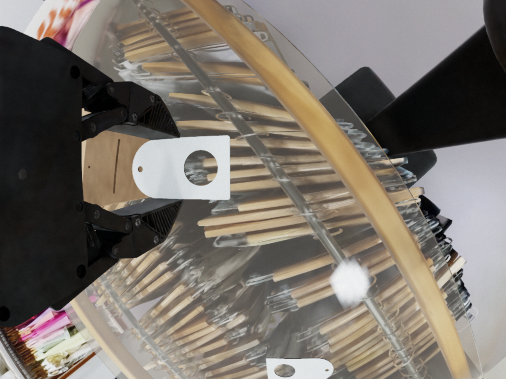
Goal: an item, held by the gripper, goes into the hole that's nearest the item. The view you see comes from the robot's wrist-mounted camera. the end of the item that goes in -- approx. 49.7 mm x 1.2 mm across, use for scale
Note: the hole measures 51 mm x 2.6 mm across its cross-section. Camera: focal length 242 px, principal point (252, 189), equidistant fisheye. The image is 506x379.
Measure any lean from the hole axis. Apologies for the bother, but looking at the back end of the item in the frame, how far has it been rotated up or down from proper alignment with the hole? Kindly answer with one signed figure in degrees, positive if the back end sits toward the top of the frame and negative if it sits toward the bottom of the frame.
+10°
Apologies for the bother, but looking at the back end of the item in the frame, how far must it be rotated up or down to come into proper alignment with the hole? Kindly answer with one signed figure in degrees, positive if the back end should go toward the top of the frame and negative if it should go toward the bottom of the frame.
-10°
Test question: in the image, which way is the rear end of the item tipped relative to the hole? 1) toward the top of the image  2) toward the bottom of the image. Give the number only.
1
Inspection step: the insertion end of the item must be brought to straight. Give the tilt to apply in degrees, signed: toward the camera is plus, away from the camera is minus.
-5°
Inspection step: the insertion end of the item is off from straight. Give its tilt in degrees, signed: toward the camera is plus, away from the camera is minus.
5°
